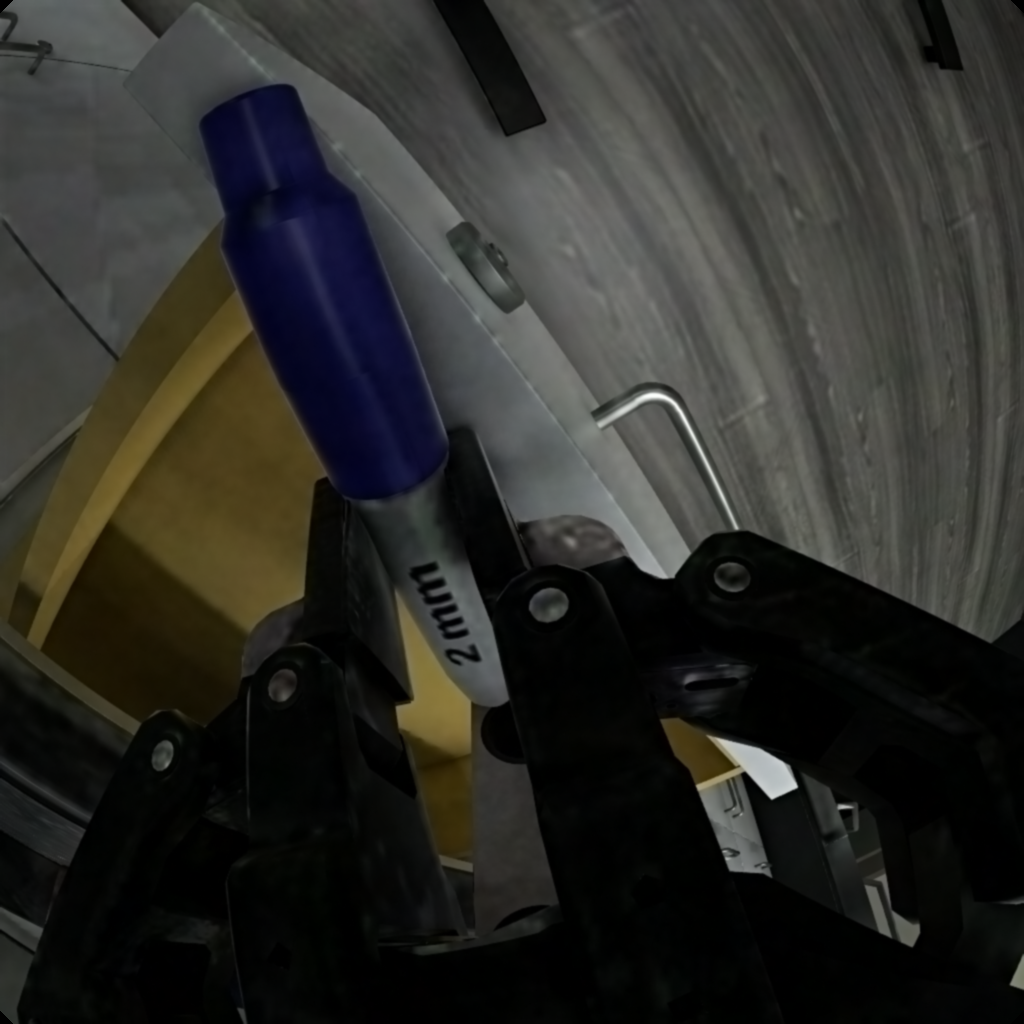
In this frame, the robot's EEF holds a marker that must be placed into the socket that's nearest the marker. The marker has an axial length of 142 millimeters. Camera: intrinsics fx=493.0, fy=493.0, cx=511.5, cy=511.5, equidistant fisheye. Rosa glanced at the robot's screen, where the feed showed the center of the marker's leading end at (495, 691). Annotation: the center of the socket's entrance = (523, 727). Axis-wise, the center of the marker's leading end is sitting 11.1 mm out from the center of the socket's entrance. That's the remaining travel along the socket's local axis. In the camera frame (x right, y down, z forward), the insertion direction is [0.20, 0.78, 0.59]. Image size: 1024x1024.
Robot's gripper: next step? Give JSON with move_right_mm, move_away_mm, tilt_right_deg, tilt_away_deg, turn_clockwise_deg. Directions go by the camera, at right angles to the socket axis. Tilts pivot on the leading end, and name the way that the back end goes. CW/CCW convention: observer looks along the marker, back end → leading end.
{"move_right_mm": 3.5, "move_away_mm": -8.3, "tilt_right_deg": 2, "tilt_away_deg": 6, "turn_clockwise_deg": 0}
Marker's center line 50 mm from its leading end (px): (442, 586)
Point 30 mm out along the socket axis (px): (501, 672)
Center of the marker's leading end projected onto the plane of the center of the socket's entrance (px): (503, 710)
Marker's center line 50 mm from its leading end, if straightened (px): (443, 568)
